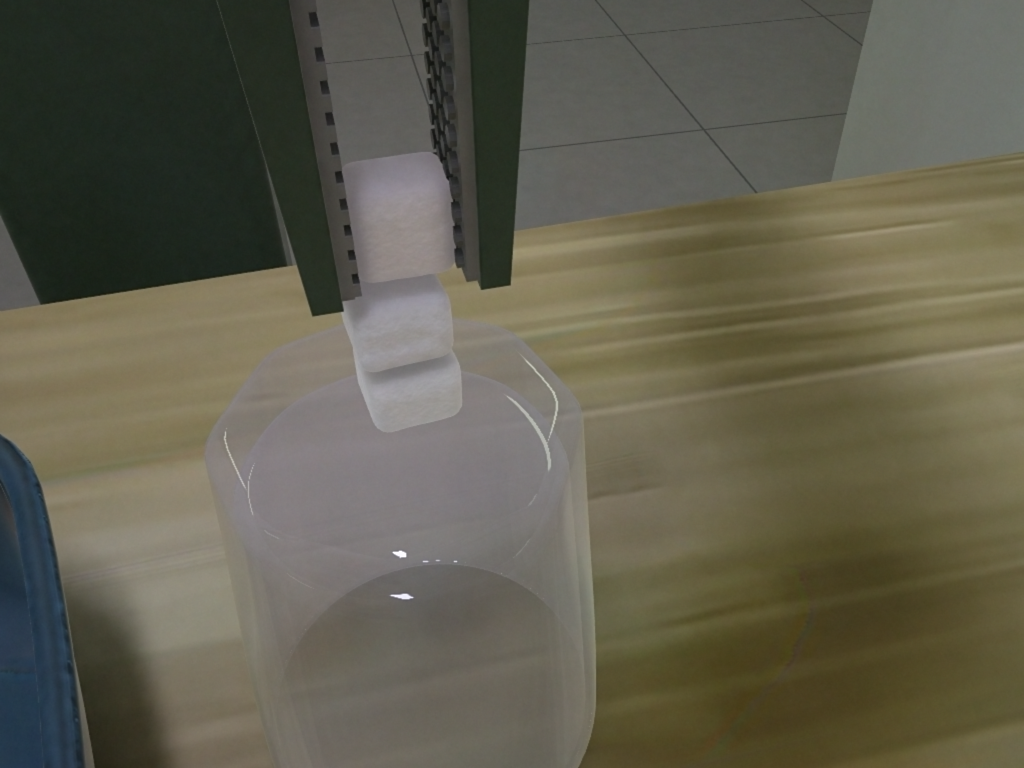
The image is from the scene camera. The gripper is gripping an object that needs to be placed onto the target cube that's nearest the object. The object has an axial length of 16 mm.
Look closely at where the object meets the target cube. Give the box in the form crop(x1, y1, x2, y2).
crop(300, 140, 560, 400)
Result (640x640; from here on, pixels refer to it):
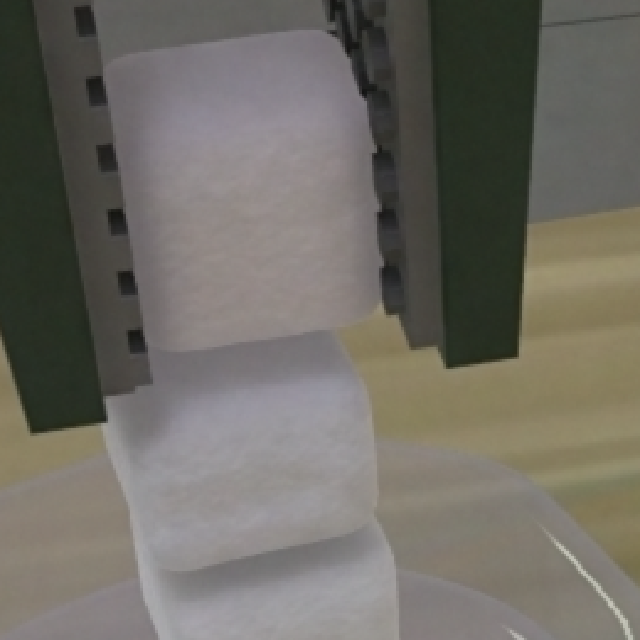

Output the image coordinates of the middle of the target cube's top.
x=224, y=344

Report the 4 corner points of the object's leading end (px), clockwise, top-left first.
x=122, y=267, x=352, y=232, x=390, y=334, x=146, y=373

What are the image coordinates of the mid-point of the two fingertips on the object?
x=245, y=247

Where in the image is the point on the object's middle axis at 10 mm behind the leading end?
x=238, y=166

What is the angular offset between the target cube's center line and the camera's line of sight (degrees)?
55

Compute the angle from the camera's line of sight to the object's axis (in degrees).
56

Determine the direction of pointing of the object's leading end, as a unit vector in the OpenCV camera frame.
[0.01, 0.74, 0.67]

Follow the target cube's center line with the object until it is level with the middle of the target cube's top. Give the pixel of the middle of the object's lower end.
x=257, y=333

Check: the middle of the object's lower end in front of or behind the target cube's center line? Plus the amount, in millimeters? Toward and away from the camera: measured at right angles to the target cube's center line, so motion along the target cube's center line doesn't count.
0.8 mm behind

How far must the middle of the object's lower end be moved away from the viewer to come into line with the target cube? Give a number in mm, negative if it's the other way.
-0.8

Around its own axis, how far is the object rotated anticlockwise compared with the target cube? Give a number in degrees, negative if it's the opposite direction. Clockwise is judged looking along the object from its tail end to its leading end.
-5

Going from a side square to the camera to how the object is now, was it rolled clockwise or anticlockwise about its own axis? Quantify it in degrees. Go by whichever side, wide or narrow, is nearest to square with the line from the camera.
6 deg anticlockwise

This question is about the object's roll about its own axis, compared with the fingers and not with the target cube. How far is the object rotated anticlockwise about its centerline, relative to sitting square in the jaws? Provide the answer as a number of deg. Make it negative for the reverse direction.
1
